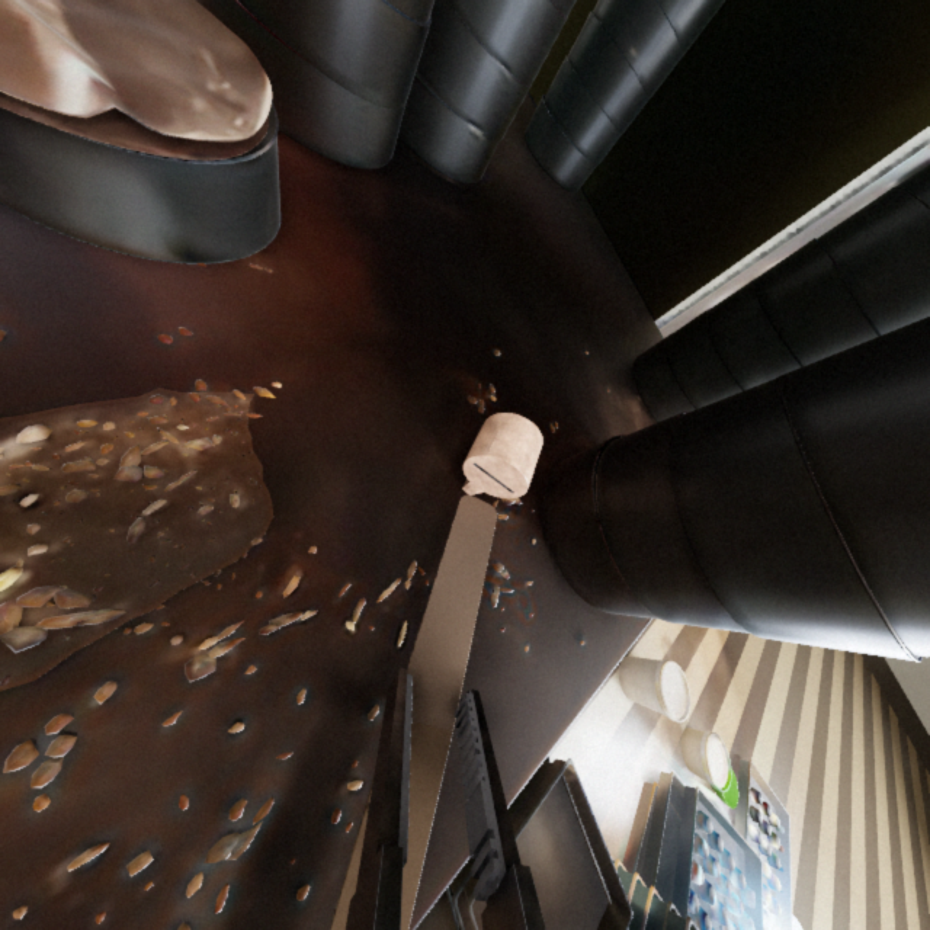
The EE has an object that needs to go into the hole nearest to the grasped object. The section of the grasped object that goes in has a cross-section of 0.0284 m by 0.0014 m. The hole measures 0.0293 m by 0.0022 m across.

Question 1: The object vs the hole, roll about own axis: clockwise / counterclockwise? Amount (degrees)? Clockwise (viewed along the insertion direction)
5 deg counterclockwise
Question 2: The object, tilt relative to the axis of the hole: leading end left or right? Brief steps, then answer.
Leading end at (481, 500)
50 mm back along its center line: (461, 576)
If it were straight, that would be at (450, 572)
The difference has a component of 12.1 px right
At about 1.77 px/mm, that's 12.1 / 1.77 = 6.8 mm
Its tail end leans asin(6.8 / 50) = 8° that way, so its leading end points left
Answer: left
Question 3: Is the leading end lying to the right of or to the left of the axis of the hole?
left
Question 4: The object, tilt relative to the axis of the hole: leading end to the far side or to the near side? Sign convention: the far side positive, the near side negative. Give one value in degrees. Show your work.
If it were straight, the object would be seen about 62° from end-on
It's seen about 63° from end-on
Its tail end leans 63 - 62 = 1° to the far side, so its leading end points to the near side
Answer: -1
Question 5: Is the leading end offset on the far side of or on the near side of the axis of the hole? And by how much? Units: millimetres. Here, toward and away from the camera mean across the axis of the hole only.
7.9 mm to the far side
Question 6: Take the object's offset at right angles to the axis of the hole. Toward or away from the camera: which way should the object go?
Toward the camera
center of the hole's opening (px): (494, 478)
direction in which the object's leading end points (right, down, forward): [0.25, -0.80, 0.54]
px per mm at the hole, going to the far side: 0.8
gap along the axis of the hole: 14.7 mm
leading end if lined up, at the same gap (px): (486, 496)
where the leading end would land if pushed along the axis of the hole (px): (488, 482)
